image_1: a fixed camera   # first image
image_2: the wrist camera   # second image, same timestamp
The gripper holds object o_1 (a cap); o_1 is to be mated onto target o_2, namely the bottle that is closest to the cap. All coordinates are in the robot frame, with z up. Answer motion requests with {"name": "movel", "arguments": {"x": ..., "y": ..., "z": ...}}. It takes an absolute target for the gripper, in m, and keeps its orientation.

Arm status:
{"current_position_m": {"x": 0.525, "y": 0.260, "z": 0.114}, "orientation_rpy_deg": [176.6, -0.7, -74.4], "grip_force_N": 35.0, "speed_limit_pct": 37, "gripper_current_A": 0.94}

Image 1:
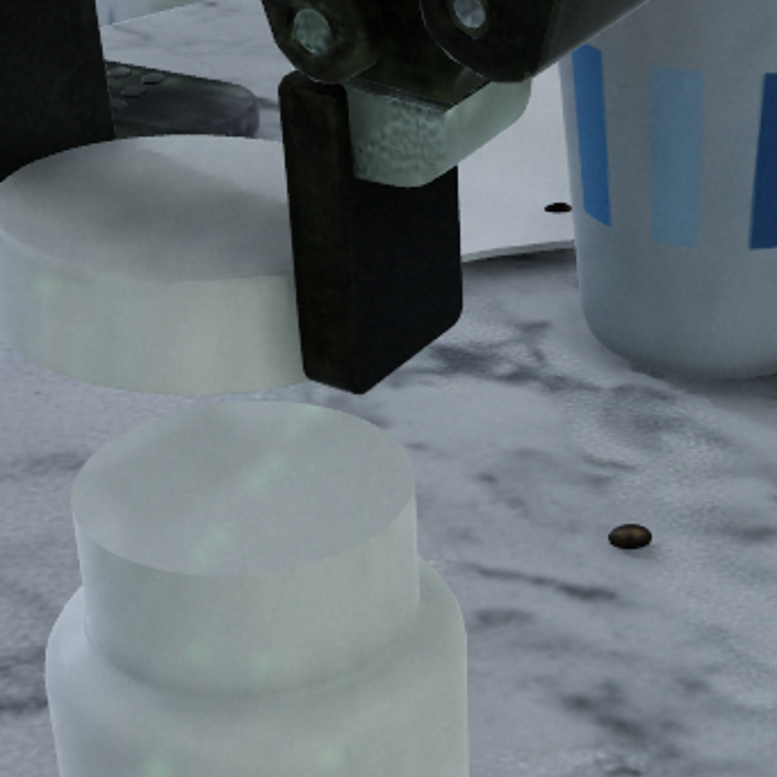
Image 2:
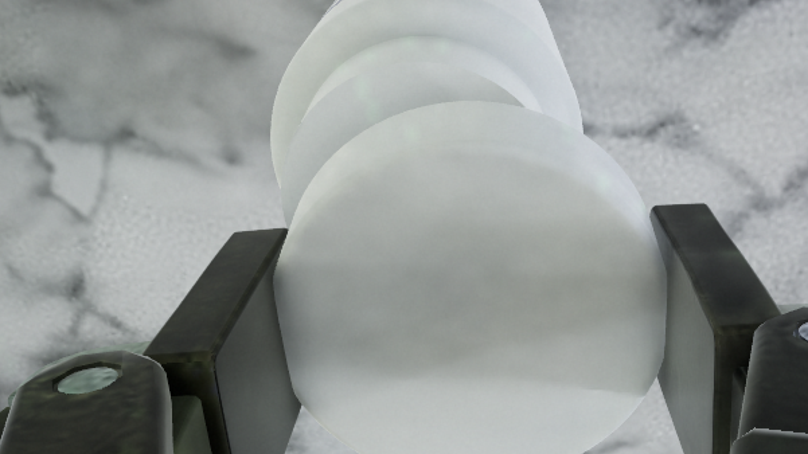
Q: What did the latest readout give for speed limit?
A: 37%
